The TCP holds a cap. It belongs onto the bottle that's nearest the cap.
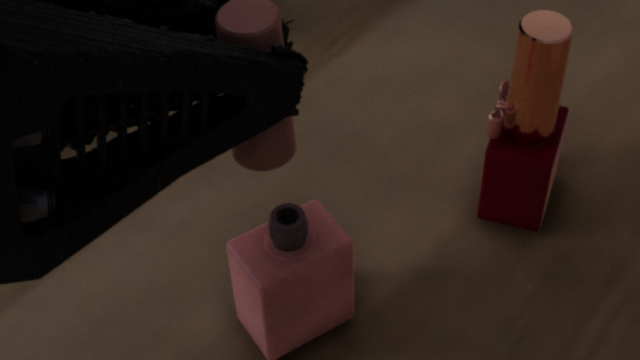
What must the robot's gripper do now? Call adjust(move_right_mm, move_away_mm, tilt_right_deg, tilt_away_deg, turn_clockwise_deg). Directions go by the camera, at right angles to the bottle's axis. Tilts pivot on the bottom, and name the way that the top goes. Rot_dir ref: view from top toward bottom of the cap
adjust(4.8, -1.5, 1, 0, 0)
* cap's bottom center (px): [264, 147]
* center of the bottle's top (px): [287, 216]
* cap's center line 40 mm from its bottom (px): [249, 28]
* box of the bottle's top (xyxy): [269, 202, 305, 229]
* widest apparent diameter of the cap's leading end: 65 px
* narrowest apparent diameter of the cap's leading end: 45 px
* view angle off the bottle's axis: 42 deg
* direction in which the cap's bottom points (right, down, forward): [0.05, 0.68, 0.73]
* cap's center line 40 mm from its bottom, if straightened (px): [252, 26]
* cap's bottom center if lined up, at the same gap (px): [282, 149]
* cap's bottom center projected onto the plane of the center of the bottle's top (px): [270, 213]
